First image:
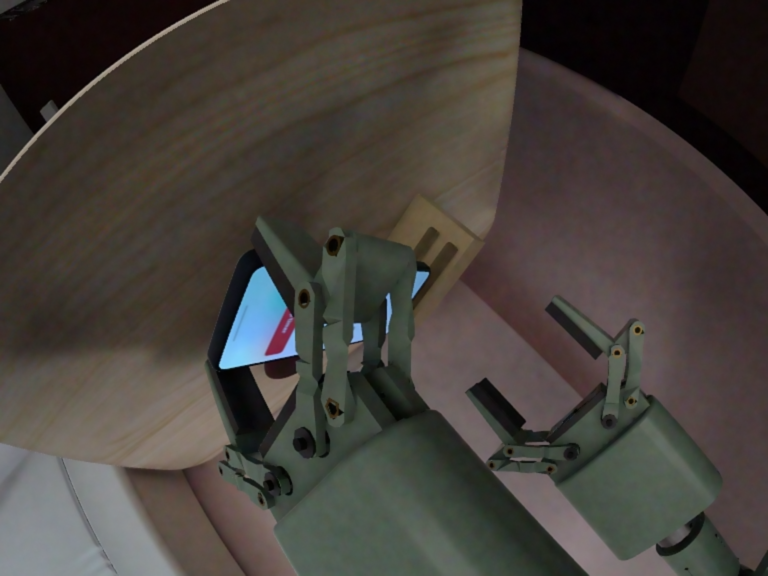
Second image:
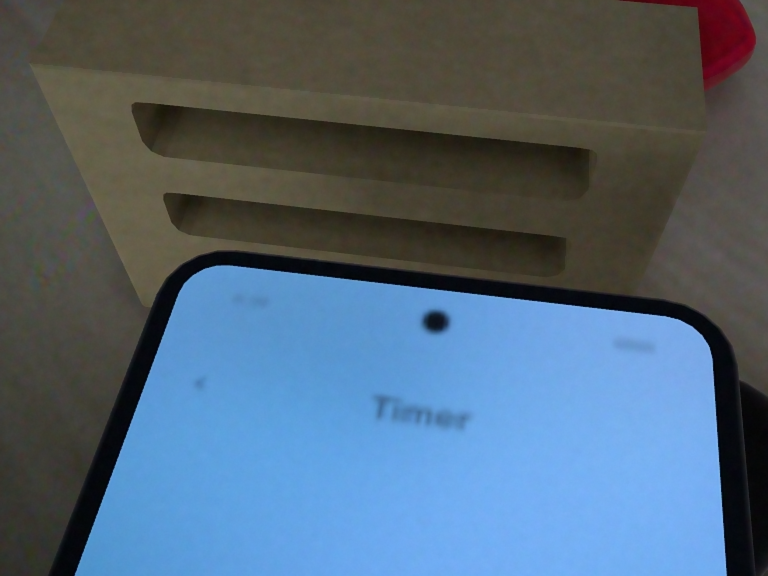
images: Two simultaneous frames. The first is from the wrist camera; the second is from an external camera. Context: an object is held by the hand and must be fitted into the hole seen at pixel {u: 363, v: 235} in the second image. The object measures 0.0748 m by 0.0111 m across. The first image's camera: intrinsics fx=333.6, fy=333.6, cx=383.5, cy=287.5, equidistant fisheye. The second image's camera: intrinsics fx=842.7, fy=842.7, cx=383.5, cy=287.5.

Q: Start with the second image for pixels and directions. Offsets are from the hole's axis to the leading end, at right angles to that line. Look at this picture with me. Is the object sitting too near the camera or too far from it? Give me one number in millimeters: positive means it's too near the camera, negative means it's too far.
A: +32.8 mm
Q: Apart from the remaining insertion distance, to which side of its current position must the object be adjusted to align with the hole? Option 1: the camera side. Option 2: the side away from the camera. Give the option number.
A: 2
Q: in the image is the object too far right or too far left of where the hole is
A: too far right
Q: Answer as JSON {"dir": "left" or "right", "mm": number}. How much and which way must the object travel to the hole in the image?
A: {"dir": "left", "mm": 14.0}
